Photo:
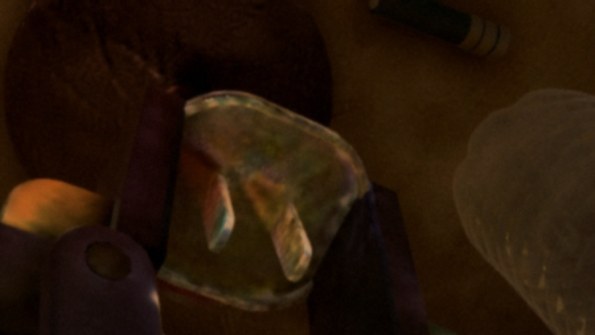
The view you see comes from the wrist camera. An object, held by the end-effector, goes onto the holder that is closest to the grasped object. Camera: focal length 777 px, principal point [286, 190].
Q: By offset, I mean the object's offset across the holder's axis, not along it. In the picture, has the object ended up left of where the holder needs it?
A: No
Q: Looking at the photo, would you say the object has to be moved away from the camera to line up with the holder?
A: Yes
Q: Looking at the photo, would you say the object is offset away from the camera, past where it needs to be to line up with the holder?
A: No
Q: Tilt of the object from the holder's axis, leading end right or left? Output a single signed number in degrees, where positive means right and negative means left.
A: +2
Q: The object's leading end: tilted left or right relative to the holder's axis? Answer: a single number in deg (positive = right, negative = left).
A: +2
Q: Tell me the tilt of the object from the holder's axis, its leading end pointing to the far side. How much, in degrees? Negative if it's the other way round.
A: +1
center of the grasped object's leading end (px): [246, 202]
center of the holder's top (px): [212, 240]
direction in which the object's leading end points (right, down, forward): [-0.17, -0.39, 0.91]
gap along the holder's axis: 16.1 mm
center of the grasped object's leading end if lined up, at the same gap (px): [223, 282]
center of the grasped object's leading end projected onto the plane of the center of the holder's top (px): [233, 166]
